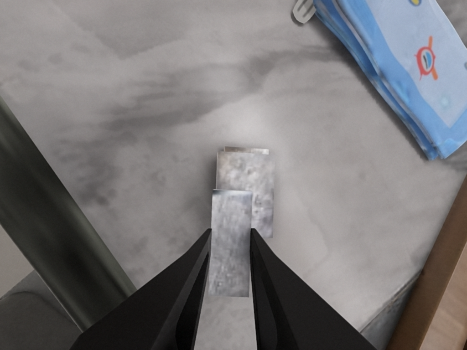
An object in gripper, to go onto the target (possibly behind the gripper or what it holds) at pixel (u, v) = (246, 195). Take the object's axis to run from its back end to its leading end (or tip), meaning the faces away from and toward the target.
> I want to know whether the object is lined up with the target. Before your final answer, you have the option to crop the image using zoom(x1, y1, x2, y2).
zoom(70, 80, 340, 350)
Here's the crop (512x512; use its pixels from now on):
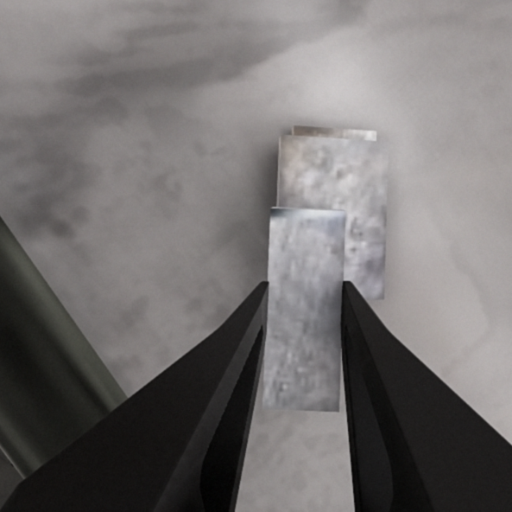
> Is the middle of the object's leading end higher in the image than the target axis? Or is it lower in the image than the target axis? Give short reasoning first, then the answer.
Leading end at [305, 300], target at [334, 219]
Gap along the axis ≈ 10.7 mm
Pushed straight on, it lands at [301, 290]
Its miss has a component of 70.0 px toward the bottom of the picture
Scale that way ≈ 2.27 px/mm
Offset = 70.0 / 2.27 = 30.8 mm
So: lower
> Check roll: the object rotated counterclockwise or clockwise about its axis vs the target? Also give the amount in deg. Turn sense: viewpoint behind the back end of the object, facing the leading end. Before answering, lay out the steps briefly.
Across its leading end, its midline runs from [269, 299] to [340, 301]
Matched to the target, that would run from [269, 299] to [340, 301]
So it's rolled about 0°
So: 0 degrees
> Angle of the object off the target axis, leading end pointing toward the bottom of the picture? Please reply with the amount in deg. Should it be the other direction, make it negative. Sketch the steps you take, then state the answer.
Leading end at [305, 300]
10 mm back along its center line: [304, 311]
If it were straight, that would be at [309, 311]
The difference has a component of 0.4 px toward the top of the picture
At about 2.76 px/mm, that's 0.4 / 2.76 = 0.1 mm
Its back end leans asin(0.1 / 10) = 1° that way, so its leading end points toward the bottom of the picture
So: +1
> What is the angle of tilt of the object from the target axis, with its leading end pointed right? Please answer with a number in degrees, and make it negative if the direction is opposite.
+11
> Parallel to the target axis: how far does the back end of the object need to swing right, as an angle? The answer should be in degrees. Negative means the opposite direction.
+11
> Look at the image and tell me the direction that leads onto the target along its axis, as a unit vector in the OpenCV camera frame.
[-0.18, 0.02, 0.98]
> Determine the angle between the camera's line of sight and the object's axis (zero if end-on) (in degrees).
21
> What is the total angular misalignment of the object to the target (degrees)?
11
